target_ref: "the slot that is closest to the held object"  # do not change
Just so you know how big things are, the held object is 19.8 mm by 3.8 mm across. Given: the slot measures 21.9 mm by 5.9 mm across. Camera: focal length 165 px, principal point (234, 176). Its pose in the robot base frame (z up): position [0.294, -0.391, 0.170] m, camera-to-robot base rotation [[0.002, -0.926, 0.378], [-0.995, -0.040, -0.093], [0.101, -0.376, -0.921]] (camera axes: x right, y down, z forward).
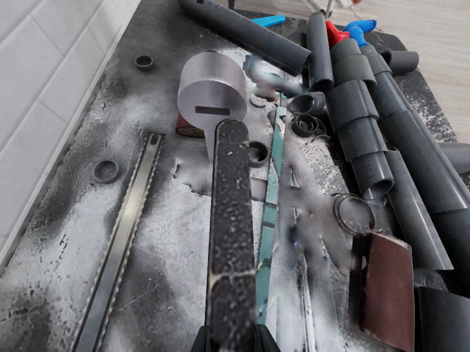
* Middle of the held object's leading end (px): (231, 120)
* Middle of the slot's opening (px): (212, 110)
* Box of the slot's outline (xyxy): [193, 105, 231, 115]
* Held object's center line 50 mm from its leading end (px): (231, 197)
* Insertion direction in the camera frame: [0.00, -0.93, 0.38]
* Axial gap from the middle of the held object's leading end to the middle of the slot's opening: 4 mm
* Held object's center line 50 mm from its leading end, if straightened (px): (230, 198)
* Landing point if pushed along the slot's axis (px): (231, 115)

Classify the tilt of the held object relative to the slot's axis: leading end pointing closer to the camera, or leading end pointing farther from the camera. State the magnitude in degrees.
Farther, 2°

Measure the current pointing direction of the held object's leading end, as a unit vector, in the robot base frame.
[1.00, 0.00, -0.03]

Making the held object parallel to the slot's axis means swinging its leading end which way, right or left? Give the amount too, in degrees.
0°

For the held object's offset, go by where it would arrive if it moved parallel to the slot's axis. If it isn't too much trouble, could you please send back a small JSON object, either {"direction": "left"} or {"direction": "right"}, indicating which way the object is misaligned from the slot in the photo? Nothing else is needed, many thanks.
{"direction": "right"}

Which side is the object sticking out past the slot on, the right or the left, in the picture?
right

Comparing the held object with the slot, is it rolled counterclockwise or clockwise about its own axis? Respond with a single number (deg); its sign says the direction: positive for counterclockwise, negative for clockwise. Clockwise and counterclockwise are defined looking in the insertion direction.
3

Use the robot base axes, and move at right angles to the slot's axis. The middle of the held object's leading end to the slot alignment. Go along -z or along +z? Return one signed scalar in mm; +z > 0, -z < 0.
2

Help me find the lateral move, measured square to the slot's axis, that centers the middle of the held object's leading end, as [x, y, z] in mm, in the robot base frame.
[0.0, 11.8, 2.3]

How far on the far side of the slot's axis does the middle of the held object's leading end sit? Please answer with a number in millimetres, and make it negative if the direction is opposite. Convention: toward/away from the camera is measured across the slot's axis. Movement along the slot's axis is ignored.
2

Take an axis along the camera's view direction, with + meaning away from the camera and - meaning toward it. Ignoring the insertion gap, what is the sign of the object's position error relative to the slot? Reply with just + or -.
+
